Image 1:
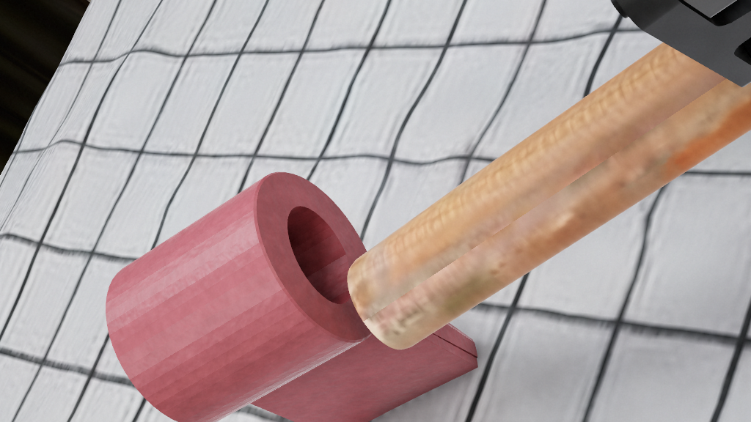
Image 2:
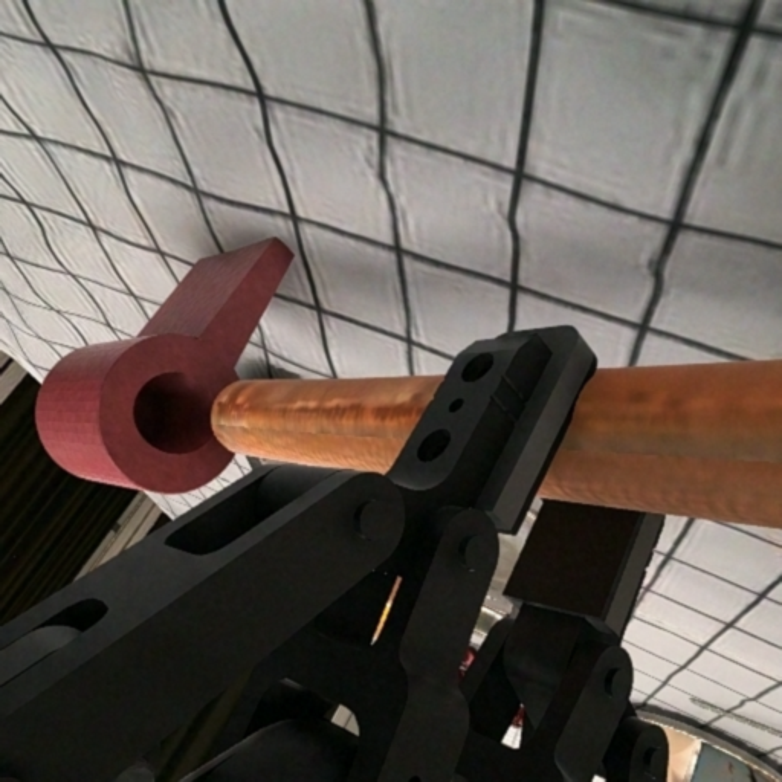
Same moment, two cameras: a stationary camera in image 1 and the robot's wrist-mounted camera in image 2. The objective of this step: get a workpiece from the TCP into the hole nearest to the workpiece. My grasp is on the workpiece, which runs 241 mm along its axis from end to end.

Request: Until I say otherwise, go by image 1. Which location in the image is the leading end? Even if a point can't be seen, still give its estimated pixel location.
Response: [377, 307]
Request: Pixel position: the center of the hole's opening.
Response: [320, 254]
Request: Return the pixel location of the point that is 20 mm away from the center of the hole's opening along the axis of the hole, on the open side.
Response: [380, 218]
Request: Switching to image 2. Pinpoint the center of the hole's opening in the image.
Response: [177, 413]
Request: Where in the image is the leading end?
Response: [246, 417]
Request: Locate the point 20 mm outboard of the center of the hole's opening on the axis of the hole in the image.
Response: [210, 414]
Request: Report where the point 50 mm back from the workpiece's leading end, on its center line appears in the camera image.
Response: [335, 421]
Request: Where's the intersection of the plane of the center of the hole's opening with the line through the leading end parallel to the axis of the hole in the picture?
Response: [232, 417]
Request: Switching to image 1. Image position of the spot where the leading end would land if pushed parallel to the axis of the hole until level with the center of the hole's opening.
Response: [352, 321]
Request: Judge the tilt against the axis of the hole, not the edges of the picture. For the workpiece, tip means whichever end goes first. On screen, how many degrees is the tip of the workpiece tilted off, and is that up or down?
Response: 4°, down
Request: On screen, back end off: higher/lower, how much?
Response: Higher, 4°
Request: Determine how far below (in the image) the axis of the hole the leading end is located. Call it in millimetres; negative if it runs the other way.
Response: 19
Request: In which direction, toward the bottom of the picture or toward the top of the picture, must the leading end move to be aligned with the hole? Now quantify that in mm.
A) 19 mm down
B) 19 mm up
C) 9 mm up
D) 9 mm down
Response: B
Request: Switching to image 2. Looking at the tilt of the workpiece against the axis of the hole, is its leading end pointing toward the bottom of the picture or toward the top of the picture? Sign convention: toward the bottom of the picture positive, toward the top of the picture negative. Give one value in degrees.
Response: -1
